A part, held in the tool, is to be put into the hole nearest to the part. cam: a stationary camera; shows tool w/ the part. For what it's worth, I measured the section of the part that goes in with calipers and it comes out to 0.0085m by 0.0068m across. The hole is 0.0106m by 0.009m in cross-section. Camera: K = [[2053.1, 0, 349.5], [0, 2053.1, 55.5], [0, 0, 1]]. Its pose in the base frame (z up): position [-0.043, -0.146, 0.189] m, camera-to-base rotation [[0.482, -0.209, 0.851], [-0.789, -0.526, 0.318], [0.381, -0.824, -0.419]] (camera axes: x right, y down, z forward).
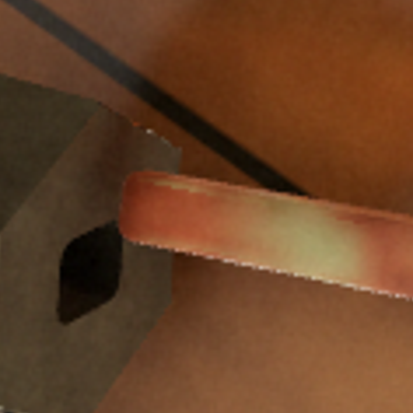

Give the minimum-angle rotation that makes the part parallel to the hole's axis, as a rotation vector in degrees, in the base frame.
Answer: [2, -3, -8]
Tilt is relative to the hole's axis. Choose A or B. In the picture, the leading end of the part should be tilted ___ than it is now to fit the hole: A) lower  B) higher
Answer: B
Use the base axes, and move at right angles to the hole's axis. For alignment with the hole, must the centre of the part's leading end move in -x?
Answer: Yes
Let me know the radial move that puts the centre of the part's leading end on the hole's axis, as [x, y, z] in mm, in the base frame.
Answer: [-1.9, -2.5, -6.9]
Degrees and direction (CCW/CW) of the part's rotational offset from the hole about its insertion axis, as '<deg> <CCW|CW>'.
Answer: 15 CW
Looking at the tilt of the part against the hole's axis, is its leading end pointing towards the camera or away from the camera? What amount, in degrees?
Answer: 7° towards
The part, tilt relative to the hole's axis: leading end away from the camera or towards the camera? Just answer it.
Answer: Towards
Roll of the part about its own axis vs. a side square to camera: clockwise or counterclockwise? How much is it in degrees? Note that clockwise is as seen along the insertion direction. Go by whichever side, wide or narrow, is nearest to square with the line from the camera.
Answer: 7° counterclockwise
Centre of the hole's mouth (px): (90, 271)
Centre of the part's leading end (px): (125, 202)
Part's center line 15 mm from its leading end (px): (267, 229)
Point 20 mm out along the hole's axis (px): (263, 327)
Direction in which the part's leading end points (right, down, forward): [-0.94, -0.15, 0.32]
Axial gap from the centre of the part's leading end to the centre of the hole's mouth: 0.0023 m
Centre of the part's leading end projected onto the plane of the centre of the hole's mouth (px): (106, 196)
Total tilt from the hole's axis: 9°
